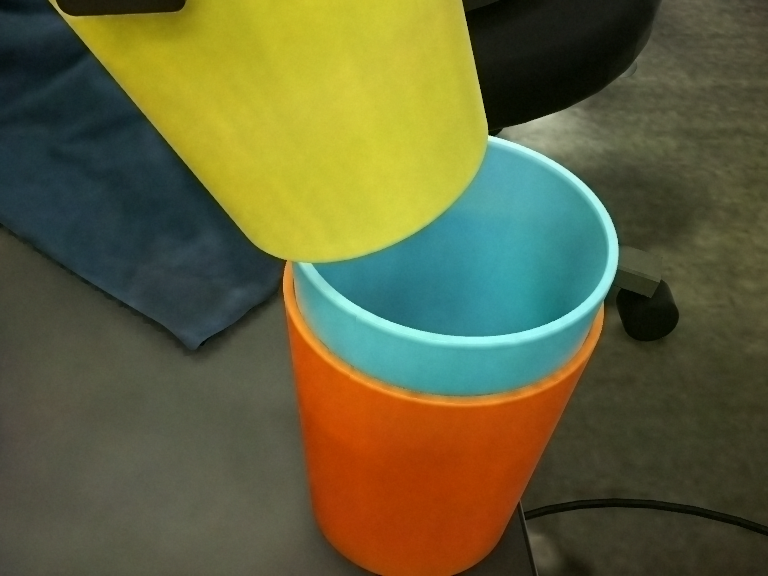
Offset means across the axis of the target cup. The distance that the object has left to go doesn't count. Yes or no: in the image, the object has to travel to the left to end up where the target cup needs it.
No
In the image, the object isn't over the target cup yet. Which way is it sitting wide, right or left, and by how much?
Left, 21.5 mm
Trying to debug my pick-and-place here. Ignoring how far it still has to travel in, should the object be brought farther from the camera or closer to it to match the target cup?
Farther
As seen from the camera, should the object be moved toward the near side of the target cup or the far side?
far
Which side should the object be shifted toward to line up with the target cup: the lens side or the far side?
the far side
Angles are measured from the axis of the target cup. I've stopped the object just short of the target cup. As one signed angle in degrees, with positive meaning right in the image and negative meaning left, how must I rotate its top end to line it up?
25°
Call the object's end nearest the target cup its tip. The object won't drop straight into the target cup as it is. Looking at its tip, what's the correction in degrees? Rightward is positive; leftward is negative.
-25°
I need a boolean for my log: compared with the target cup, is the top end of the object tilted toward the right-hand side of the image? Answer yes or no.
no
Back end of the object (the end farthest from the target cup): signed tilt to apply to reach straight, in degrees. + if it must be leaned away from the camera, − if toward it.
3°
